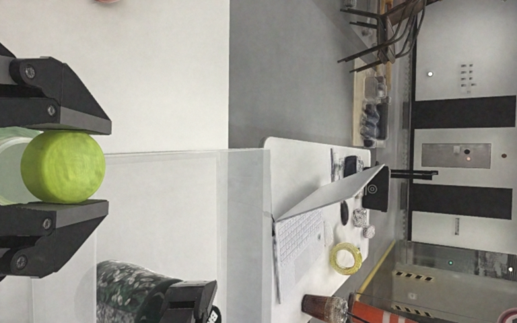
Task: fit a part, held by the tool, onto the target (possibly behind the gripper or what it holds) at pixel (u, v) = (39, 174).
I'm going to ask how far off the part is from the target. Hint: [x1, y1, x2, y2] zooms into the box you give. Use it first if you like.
[0, 90, 150, 240]
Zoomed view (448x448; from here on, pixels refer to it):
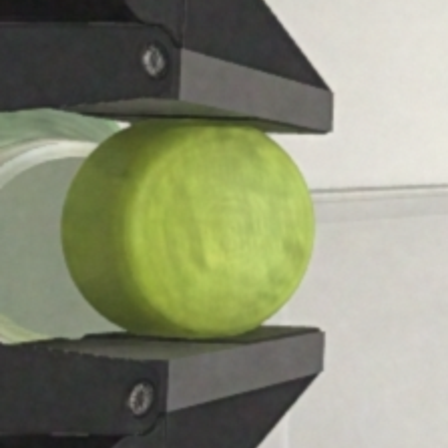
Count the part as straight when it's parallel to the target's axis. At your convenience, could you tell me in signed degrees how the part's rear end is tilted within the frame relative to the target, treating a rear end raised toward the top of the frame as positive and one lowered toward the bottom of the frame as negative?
+2°
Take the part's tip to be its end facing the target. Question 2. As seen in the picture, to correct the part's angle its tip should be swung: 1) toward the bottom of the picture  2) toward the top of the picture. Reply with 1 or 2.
2
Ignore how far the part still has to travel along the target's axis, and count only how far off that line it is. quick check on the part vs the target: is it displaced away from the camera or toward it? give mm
away from the camera, 5 mm
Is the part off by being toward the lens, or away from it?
Away from the lens, 5 mm.
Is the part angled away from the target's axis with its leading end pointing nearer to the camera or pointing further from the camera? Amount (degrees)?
Nearer, 5°
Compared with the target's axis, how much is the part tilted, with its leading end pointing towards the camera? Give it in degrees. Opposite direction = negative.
5
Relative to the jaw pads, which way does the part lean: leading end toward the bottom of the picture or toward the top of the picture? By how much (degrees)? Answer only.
Down, 1°
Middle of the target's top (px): [119, 250]
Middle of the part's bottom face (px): [174, 227]
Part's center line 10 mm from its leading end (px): [223, 228]
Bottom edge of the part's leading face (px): [164, 338]
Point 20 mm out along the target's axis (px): [205, 257]
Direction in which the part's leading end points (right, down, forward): [-0.91, 0.00, 0.41]
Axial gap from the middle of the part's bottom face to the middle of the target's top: 4 mm
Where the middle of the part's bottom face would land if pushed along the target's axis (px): [158, 226]
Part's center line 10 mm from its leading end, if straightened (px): [217, 230]
